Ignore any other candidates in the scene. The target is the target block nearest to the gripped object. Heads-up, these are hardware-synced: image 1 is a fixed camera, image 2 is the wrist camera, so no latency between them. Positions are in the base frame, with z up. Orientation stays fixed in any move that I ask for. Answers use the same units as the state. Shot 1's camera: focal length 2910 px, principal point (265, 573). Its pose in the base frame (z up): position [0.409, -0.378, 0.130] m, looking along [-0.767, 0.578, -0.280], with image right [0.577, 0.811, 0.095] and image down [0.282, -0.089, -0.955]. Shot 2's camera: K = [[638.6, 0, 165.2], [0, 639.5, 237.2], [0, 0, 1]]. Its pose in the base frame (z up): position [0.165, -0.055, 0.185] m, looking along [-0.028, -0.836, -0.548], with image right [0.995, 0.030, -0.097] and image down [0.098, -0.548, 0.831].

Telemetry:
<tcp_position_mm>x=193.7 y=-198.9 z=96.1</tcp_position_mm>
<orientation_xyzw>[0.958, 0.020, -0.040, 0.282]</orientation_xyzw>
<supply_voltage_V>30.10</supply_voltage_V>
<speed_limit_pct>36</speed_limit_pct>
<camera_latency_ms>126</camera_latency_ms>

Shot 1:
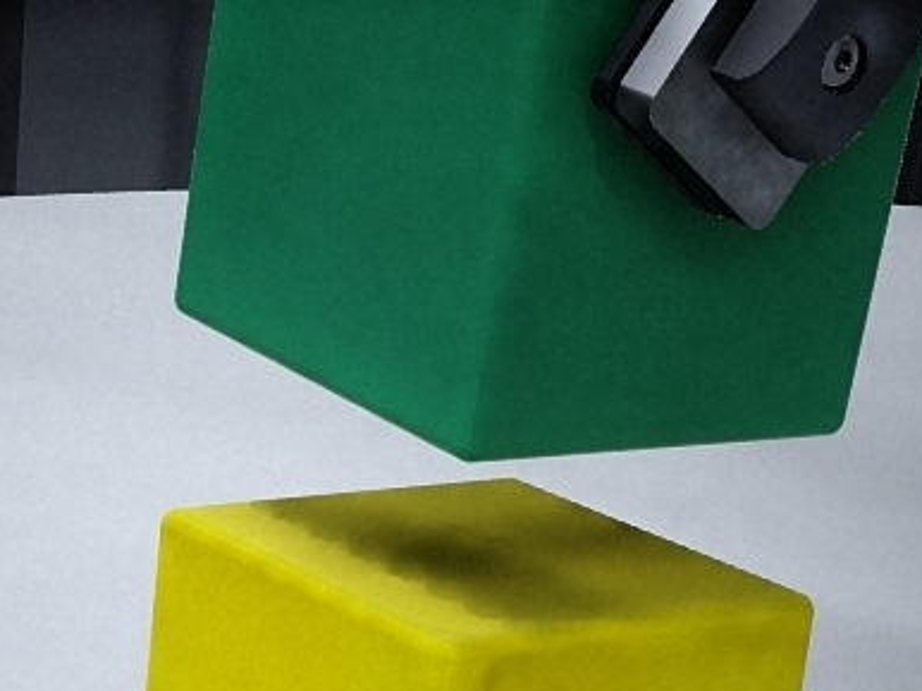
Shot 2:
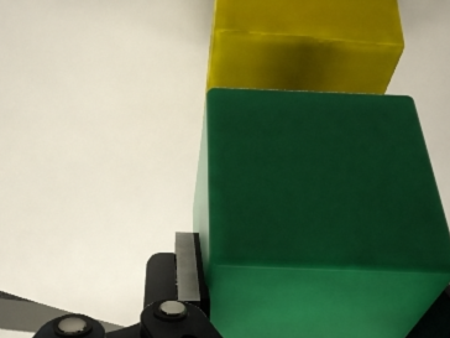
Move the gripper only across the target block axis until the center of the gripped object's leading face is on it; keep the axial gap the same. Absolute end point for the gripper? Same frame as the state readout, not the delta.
x=194.1 y=-198.7 z=96.1
